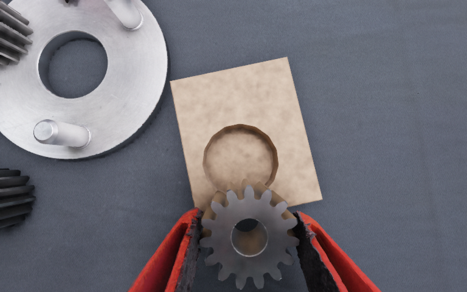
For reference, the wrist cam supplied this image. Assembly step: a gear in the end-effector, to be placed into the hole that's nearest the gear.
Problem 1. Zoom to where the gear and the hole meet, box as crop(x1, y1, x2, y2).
crop(120, 52, 360, 292)
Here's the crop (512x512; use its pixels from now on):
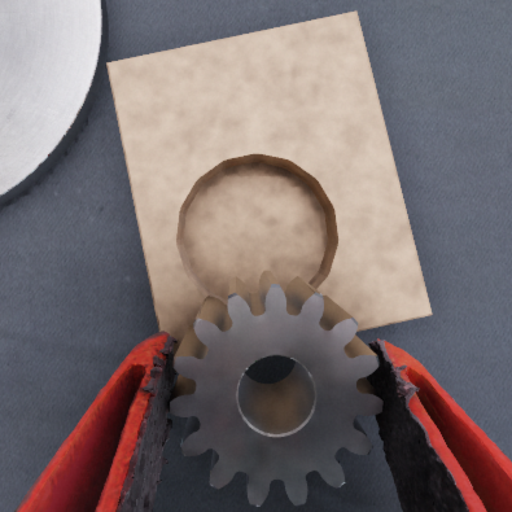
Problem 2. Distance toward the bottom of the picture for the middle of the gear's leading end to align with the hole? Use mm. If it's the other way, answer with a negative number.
-30.6
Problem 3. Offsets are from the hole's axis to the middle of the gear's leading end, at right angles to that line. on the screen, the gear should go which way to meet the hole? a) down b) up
b
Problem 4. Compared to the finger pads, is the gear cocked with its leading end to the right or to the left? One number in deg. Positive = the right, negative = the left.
0
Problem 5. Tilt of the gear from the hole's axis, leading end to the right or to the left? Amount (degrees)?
0 degrees
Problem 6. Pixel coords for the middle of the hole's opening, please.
(257, 233)
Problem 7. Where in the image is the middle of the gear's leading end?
(267, 353)
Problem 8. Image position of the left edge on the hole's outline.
(176, 233)
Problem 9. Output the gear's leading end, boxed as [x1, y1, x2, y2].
[185, 270, 349, 437]
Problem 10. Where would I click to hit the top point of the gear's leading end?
(267, 270)
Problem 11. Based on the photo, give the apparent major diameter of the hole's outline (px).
162 px
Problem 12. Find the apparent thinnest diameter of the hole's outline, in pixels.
160 px
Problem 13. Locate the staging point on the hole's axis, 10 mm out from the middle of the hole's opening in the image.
(259, 234)
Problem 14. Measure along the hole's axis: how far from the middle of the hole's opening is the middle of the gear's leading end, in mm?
Unclear when looking along the axis: about 0 to 8 mm. A side view would help.
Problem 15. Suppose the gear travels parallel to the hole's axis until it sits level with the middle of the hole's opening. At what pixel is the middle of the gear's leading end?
(266, 350)
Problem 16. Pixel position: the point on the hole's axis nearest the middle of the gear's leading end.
(257, 233)
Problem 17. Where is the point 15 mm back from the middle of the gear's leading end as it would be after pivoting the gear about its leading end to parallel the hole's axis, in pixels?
(271, 374)
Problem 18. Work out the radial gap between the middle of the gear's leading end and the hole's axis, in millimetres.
30.7 mm
